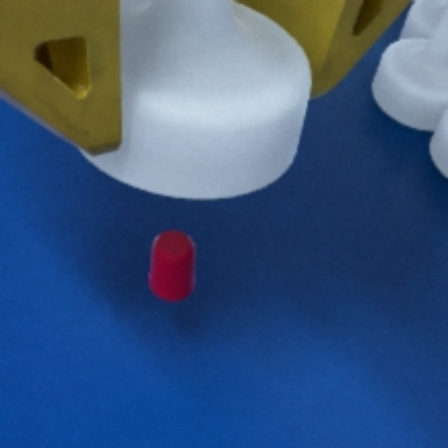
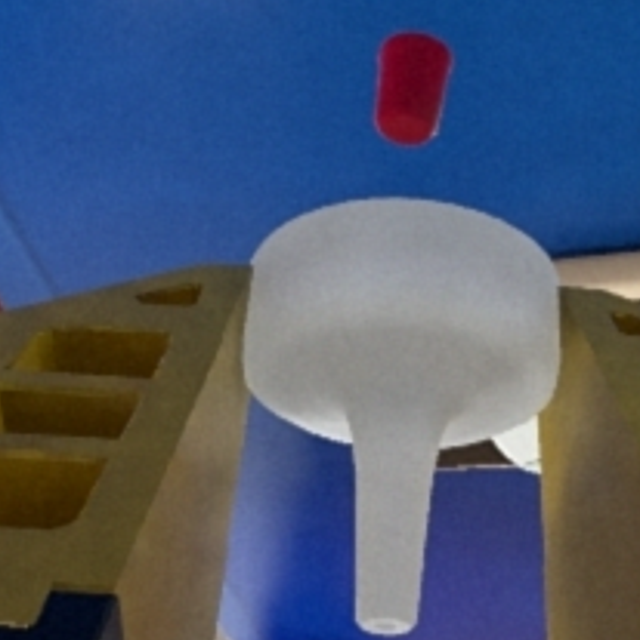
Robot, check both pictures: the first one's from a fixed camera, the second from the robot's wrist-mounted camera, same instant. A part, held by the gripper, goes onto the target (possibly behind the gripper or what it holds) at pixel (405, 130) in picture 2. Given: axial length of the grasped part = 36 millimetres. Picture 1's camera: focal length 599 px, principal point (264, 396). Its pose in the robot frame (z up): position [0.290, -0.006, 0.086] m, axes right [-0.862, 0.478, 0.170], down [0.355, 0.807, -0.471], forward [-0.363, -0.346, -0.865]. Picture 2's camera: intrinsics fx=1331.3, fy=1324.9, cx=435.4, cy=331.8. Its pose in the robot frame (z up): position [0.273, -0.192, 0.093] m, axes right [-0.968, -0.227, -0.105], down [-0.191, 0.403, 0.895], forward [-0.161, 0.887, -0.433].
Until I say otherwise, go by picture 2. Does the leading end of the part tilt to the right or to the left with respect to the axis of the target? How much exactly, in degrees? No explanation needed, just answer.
Left, 3.6°
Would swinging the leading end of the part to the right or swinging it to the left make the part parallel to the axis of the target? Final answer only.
Right
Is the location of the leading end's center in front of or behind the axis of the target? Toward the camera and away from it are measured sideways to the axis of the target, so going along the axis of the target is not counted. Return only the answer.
In front
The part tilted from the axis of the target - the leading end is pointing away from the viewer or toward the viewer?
Away
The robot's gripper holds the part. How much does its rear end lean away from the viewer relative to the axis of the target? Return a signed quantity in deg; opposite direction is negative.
-5.0
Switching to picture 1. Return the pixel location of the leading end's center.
(185, 126)
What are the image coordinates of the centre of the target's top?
(174, 243)
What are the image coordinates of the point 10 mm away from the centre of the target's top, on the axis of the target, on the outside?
(176, 198)
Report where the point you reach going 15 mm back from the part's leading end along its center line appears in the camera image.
(192, 11)
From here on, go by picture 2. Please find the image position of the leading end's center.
(404, 289)
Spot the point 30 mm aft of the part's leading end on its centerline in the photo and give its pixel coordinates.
(389, 563)
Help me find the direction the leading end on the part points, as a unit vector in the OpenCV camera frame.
[0.03, -0.86, 0.51]
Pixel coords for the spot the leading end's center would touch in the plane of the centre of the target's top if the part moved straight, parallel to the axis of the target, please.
(426, 123)
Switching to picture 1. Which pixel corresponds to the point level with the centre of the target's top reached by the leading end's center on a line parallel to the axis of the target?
(178, 231)
